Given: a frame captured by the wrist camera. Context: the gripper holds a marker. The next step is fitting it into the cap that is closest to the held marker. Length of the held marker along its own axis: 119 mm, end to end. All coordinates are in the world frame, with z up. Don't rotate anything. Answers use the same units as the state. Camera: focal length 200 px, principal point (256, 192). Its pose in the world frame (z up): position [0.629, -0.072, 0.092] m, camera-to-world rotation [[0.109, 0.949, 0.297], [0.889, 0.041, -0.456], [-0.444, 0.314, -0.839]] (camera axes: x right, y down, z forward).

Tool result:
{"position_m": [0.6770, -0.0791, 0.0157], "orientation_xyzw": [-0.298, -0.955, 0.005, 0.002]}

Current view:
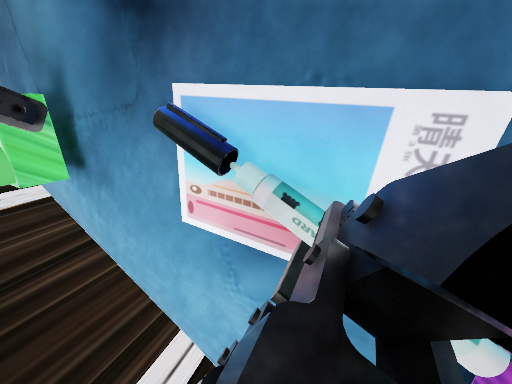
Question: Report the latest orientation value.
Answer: [-0.298, -0.955, 0.005, 0.002]
